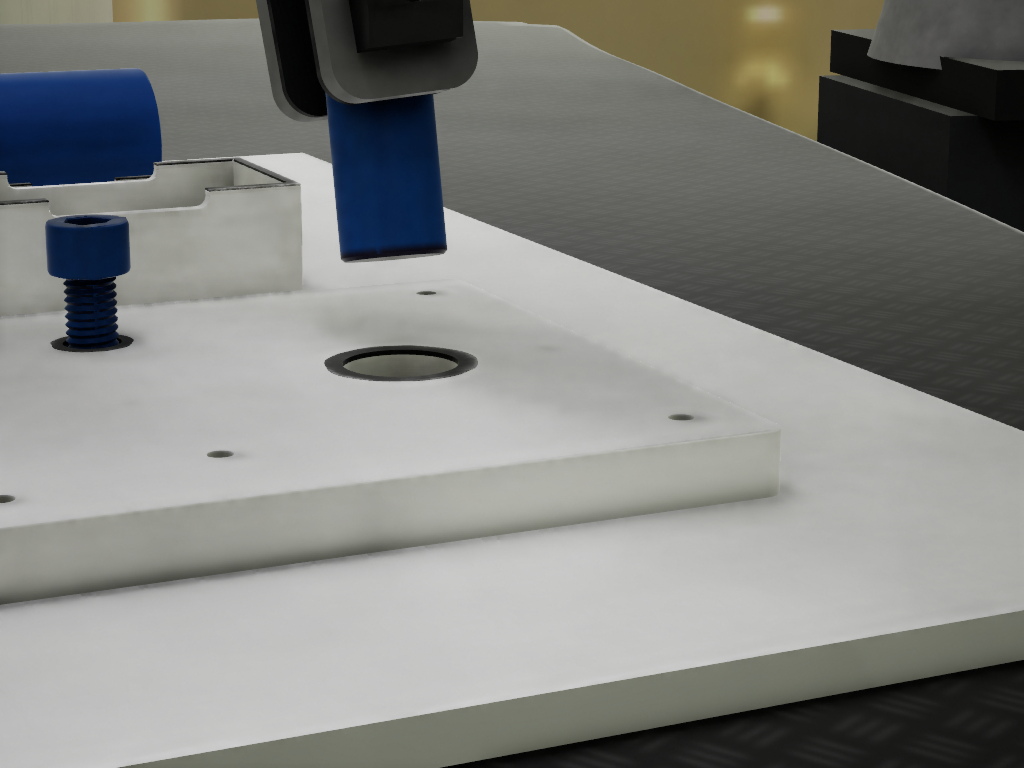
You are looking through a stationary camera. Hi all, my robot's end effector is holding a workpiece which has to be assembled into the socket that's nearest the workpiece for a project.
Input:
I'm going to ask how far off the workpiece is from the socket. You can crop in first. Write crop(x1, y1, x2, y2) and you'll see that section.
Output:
crop(260, 40, 630, 410)
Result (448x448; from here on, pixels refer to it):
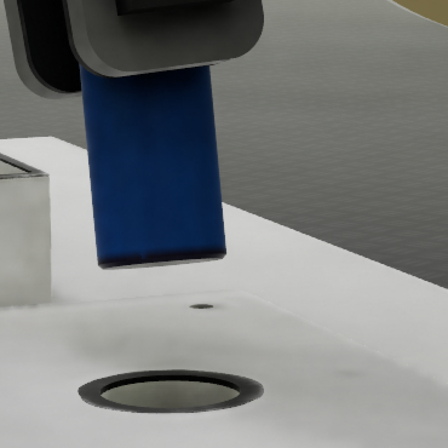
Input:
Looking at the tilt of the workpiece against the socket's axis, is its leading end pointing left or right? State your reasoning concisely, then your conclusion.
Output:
Leading end at (162,264)
20 mm back along its center line: (147,98)
If it were straight, that would be at (160,98)
The difference has a component of 13.1 px left
At about 8.38 px/mm, that's 13.1 / 8.38 = 1.6 mm
Its upper end leans asin(1.6 / 20) = 5° that way, so its leading end points right
Final answer: Right
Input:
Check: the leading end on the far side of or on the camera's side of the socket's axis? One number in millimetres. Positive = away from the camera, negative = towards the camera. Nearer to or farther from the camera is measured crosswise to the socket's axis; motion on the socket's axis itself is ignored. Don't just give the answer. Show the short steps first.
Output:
Leading end at (162,264), socket at (170,391)
Gap along the axis ≈ 15.3 mm
Pushed straight in, it lands at (164,387)
Its miss has a component of 3.7 px away from the camera
Scale that way ≈ 1.91 px/mm
Offset = 3.7 / 1.91 = 1.9 mm
Final answer: 1.9
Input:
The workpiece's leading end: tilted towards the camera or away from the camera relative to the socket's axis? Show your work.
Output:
If it were straight, the workpiece would be seen about 79° from end-on
It's seen about 92° from end-on
Its upper end leans 92 - 79 = 13° away from the camera, so its leading end points towards the camera
Final answer: Towards
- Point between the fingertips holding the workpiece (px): (131,14)
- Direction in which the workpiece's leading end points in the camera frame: [0.09, 1.00, 0.03]
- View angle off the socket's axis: 77 degrees
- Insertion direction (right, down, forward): [0.00, 0.97, 0.24]
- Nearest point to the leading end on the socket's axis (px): (168,267)
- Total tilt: 14 degrees
